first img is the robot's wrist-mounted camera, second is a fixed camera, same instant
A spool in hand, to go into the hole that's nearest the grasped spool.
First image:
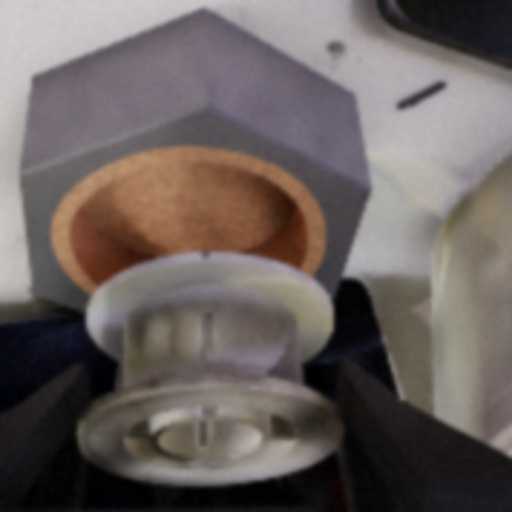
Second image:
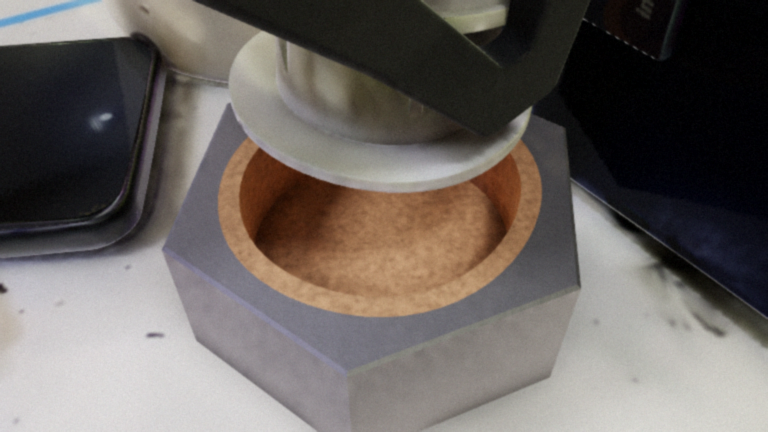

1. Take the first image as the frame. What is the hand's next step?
Tilt the spool's tail end 5 deg towards the camera, pivoting on its leading end. Shift the spool 4 mm left and 3 mm towards the camera. Then push it straight in.
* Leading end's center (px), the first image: (211, 319)
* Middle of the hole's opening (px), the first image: (191, 246)
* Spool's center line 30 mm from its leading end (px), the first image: (212, 440)
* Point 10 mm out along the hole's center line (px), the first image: (192, 279)
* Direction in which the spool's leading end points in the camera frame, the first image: [-0.01, -0.85, 0.52]
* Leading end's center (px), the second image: (383, 89)
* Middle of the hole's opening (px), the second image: (380, 181)
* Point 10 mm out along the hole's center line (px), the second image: (380, 145)
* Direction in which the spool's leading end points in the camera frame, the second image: [-0.08, 0.69, 0.72]
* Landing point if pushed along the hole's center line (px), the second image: (383, 164)
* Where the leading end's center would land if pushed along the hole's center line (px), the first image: (209, 254)
